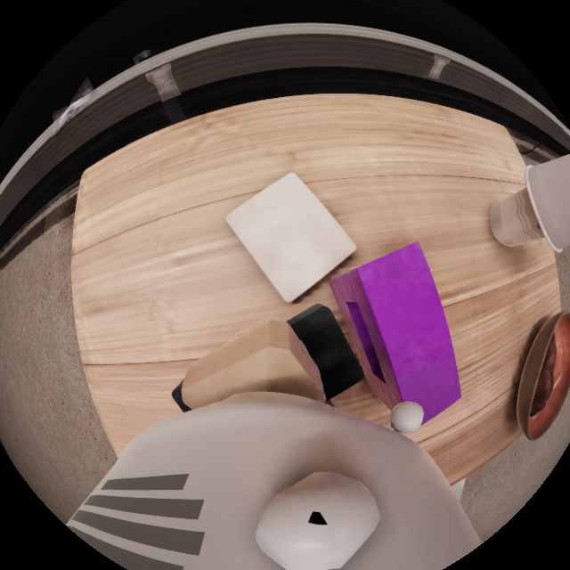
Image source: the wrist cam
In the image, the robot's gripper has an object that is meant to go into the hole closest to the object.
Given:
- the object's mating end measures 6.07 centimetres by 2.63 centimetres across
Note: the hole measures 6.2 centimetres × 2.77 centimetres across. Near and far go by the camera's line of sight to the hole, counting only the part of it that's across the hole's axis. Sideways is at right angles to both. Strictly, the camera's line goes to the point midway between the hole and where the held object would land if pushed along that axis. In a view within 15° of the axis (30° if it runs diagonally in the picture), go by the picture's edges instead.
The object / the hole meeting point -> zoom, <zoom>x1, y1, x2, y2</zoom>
<zoom>220, 220, 420, 420</zoom>
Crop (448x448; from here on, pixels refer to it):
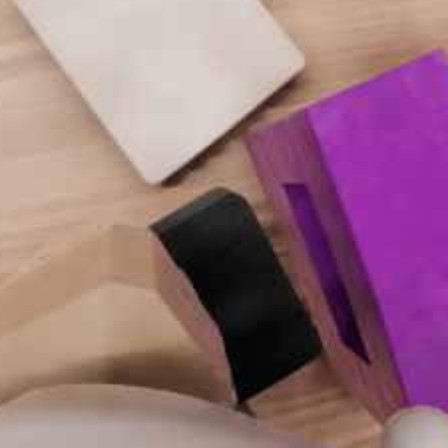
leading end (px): (276, 265)
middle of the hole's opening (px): (327, 272)
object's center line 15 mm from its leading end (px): (236, 289)
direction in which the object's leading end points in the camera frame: [0.86, -0.50, 0.03]
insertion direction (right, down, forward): [0.92, -0.38, 0.01]
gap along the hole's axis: 13.7 mm
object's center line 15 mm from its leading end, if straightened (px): (233, 284)
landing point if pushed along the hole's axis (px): (314, 247)
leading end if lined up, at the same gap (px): (288, 291)

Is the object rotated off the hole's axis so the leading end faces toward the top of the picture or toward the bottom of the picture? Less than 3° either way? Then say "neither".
up

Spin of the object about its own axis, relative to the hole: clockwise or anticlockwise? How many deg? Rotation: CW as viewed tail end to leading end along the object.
5.9° clockwise

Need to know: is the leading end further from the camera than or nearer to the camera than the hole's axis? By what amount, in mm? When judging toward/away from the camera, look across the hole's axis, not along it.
Can't tell exactly from this view: probably between 2.0 mm nearer and 9.0 mm further. A closer look or another angle would help.

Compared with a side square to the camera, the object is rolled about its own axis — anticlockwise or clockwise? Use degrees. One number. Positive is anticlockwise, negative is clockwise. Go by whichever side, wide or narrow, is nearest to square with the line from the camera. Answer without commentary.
-21.6
